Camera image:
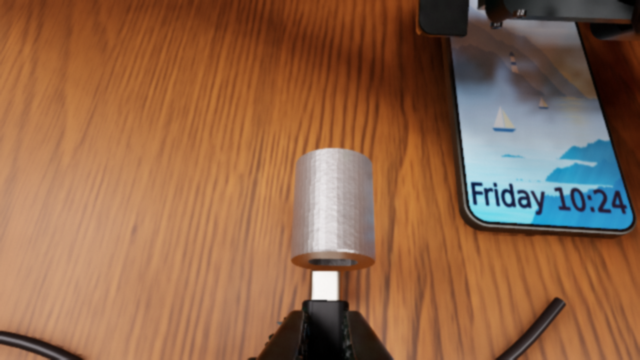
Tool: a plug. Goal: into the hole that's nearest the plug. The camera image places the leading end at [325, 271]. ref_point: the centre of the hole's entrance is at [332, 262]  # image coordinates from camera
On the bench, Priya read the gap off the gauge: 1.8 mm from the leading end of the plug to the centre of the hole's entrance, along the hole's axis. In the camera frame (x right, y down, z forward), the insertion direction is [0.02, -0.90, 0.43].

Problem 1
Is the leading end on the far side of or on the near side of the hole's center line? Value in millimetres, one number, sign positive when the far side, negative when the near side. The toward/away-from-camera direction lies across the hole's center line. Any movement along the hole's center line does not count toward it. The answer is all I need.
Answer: 3.3
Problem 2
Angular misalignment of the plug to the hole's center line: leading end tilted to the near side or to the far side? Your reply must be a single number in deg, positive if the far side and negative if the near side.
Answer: -2
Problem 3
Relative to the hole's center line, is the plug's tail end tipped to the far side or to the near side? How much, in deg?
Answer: 2° to the far side
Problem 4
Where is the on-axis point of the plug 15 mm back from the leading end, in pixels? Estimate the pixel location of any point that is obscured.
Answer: [325, 332]
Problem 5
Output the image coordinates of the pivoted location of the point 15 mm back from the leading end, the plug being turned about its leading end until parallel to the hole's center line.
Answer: [324, 332]
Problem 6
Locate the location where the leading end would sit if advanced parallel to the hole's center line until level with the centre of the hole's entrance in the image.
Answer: [325, 265]
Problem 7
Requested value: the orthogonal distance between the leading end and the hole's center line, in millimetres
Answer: 3.8
